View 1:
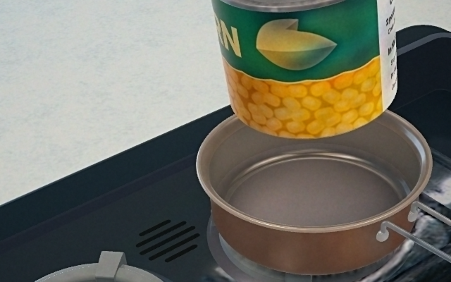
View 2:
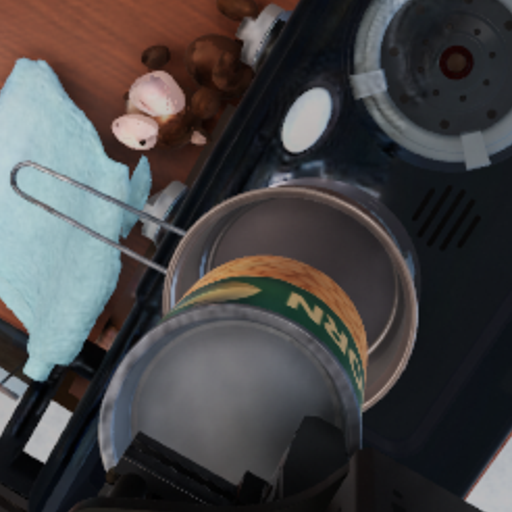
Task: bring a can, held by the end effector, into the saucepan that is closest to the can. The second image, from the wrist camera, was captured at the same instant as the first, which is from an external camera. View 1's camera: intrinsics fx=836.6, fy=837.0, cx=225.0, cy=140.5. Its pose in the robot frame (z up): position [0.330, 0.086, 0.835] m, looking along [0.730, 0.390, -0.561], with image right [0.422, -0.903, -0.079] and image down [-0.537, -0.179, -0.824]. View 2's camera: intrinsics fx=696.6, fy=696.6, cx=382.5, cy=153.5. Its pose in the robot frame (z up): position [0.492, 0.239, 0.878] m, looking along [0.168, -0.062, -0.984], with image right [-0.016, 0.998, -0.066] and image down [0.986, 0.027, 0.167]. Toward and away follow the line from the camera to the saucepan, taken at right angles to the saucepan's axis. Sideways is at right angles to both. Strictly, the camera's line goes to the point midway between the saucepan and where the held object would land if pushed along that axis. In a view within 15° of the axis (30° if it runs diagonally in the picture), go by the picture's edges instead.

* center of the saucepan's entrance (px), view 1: [313, 155]
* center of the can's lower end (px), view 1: [312, 89]
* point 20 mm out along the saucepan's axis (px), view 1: [312, 114]
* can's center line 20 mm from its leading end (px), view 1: [307, 46]
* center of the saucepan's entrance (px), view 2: [288, 313]
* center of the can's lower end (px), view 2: [268, 351]
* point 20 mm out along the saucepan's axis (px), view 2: [277, 336]
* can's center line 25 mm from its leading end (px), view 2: [253, 384]
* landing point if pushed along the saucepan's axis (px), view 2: [287, 314]
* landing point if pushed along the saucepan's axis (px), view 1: [314, 155]
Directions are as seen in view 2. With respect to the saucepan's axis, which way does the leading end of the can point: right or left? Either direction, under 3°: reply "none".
none
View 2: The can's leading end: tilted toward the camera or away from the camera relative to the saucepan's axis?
away
